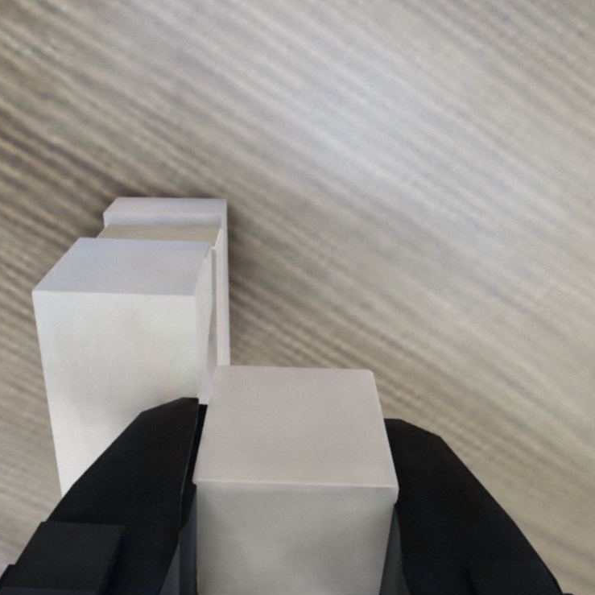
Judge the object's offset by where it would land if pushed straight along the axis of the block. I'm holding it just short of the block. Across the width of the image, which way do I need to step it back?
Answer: To the left.
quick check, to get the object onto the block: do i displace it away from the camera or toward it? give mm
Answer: away from the camera, 11 mm
